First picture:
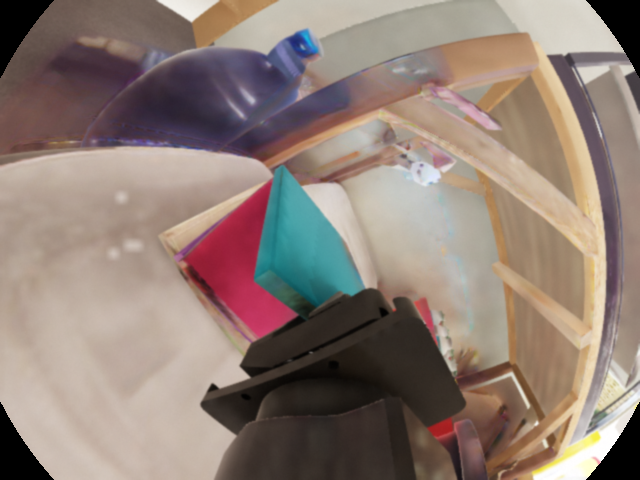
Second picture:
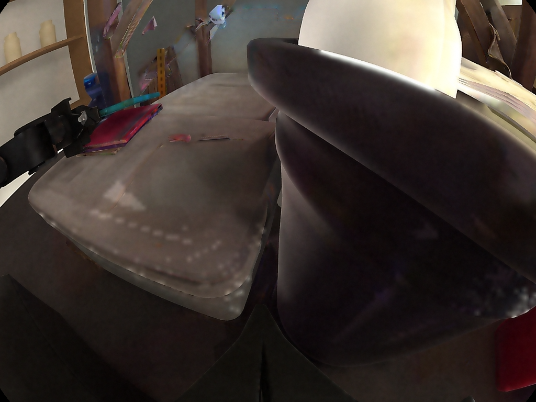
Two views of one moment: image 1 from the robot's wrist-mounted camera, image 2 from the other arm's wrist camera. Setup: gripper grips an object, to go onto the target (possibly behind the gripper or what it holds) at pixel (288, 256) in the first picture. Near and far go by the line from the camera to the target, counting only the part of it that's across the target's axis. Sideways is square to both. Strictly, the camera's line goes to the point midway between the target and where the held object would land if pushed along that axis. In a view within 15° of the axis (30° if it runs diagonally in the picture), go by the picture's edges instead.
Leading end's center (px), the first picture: [320, 256]
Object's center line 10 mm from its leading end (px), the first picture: [328, 250]
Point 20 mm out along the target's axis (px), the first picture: [305, 251]
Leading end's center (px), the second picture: [118, 110]
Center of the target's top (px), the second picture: [119, 122]
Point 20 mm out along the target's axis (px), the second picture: [117, 115]
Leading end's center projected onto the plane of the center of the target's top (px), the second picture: [121, 122]
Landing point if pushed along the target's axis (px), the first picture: [291, 265]

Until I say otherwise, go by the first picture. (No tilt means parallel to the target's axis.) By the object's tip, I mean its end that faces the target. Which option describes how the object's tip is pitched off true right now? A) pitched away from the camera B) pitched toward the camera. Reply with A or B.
B

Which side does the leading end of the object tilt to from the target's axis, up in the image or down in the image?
Down

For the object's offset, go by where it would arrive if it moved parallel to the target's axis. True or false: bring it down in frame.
False

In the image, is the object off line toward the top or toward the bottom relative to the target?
Toward the bottom
